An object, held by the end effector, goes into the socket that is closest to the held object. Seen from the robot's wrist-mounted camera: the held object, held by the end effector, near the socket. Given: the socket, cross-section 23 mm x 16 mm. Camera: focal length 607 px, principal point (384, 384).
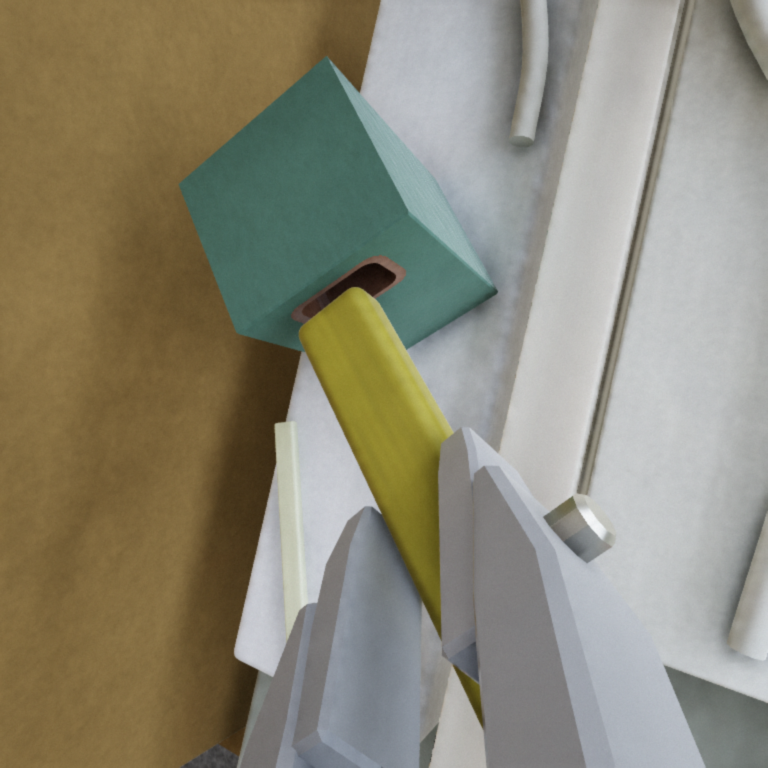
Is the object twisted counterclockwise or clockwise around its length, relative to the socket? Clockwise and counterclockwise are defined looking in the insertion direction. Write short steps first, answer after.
Across its leading end, its midline runs from (306, 336) to (365, 289)
Matched to the socket, that would run from (307, 336) to (364, 288)
So it's rolled about 2° clockwise
Answer: clockwise

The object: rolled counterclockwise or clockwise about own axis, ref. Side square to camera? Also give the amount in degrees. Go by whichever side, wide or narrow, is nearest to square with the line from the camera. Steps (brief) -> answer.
Across its leading end, its midline runs from (306, 336) to (365, 289)
Square to the camera, that would run from (300, 331) to (370, 295)
So it's rolled about 18° counterclockwise
Answer: counterclockwise, 18°

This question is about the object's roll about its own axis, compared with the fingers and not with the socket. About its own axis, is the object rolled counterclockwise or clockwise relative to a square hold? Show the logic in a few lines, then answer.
Across its leading end, its midline runs from (306, 336) to (365, 289)
Square in the fingers, that would run from (309, 337) to (362, 287)
So it's rolled about 8° clockwise
Answer: clockwise

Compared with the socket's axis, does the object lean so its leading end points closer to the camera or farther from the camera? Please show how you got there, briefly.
If it were straight, the object would be seen about 65° from end-on
It's seen about 54° from end-on
Its rear end leans 65 - 54 = 11° closer to the camera, so its leading end points farther from the camera
Answer: farther

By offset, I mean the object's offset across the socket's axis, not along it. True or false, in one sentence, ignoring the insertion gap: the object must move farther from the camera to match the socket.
True, it must move farther from the camera.

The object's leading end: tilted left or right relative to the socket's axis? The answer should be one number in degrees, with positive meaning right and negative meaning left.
-3

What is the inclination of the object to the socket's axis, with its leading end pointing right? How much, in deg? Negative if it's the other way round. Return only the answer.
-3

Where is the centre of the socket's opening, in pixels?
(349, 294)

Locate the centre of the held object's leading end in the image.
(335, 313)

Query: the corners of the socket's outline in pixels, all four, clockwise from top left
(295, 312), (372, 259), (401, 277), (330, 325)

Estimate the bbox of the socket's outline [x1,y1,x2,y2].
[295, 259, 401, 325]

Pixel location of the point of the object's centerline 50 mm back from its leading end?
(432, 498)

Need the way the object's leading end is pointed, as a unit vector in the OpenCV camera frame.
[-0.41, -0.78, 0.48]

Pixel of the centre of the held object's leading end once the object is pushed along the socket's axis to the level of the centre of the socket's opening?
(325, 291)
